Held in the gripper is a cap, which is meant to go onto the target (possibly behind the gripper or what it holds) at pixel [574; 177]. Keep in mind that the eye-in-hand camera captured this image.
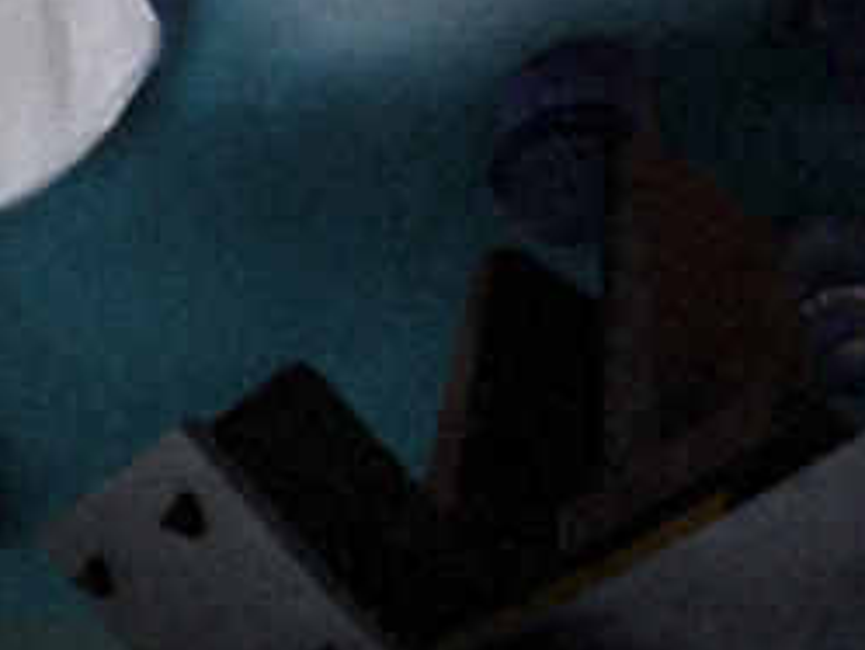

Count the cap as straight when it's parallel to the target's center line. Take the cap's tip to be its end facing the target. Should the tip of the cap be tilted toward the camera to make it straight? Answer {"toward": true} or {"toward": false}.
{"toward": false}
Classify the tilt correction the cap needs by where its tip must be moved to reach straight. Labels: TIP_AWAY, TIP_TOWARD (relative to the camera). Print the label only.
TIP_AWAY
